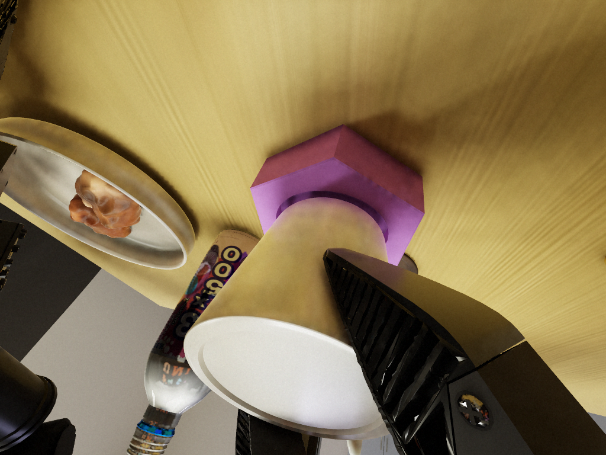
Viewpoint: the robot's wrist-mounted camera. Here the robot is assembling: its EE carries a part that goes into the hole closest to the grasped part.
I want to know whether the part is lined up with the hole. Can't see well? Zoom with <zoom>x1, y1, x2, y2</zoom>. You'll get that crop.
<zoom>160, 105, 510, 455</zoom>
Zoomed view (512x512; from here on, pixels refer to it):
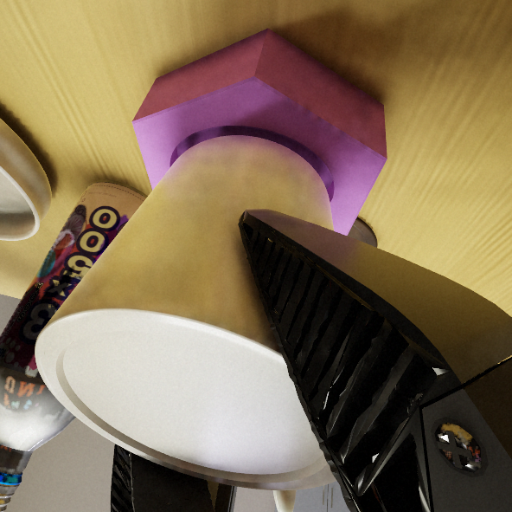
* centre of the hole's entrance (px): (247, 184)
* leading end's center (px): (242, 206)
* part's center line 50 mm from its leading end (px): (221, 290)
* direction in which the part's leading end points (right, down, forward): [0.23, -0.54, 0.81]
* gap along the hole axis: 13.1 mm
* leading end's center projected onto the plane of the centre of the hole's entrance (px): (248, 184)

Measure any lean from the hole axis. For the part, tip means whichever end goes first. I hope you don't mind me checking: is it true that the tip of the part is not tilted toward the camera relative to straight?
Yes

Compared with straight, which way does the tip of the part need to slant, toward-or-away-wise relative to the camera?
Toward the camera

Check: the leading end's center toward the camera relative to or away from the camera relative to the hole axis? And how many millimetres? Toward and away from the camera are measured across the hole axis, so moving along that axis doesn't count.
toward, 0.1 mm
